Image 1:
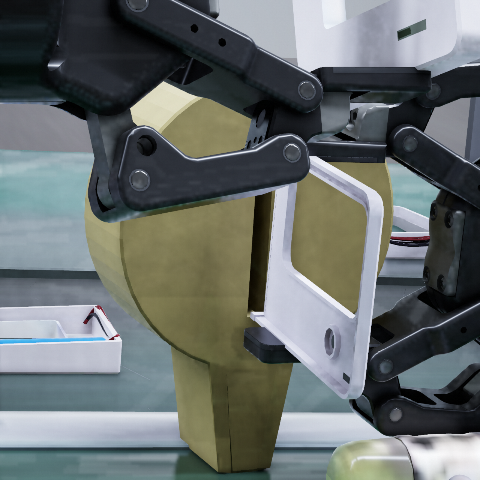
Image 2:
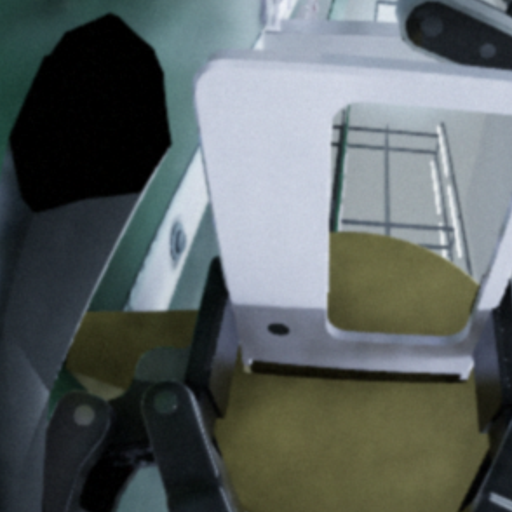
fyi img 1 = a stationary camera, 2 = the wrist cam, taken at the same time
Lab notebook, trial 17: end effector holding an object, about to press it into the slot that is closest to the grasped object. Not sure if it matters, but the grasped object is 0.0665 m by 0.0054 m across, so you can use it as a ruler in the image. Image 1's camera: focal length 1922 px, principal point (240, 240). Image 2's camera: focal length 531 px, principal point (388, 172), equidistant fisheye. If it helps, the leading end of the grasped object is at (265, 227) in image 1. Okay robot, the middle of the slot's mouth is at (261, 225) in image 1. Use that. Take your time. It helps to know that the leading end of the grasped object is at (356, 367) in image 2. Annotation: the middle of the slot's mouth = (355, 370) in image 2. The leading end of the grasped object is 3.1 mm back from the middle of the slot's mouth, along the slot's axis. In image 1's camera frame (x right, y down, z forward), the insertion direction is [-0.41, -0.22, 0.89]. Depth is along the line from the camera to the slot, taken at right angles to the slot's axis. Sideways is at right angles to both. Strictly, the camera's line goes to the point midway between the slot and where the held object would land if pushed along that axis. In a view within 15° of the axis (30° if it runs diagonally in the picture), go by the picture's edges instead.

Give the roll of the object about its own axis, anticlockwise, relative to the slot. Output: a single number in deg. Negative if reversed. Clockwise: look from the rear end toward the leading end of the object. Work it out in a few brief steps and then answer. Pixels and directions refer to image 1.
Across its leading end, its midline runs from (256, 317) to (274, 134)
Matched to the slot, that would run from (259, 317) to (272, 134)
So it's rolled about 1° clockwise
Final answer: -1
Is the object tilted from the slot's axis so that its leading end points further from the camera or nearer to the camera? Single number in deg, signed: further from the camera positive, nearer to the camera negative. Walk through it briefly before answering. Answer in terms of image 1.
Leading end at (265, 227)
50 mm back along its center line: (313, 262)
If it were straight, that would be at (328, 260)
The difference has a component of 12.4 px nearer to the camera
At about 2.62 px/mm, that's 12.4 / 2.62 = 4.7 mm
Its rear end leans asin(4.7 / 50) = 5° that way, so its leading end points further from the camera
Final answer: 5
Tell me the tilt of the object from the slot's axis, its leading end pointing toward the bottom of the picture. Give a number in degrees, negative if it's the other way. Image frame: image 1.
-3
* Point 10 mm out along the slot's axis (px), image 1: (273, 231)
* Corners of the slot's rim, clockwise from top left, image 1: (259, 131), (276, 131), (263, 316), (247, 317)
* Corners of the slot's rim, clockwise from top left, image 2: (245, 353), (465, 363), (466, 382), (243, 372)
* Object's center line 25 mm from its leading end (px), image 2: (360, 321)
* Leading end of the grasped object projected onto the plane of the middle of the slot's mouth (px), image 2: (355, 371)
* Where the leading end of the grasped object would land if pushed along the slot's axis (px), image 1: (261, 225)
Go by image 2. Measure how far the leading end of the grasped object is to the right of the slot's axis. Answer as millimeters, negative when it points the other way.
-0.1
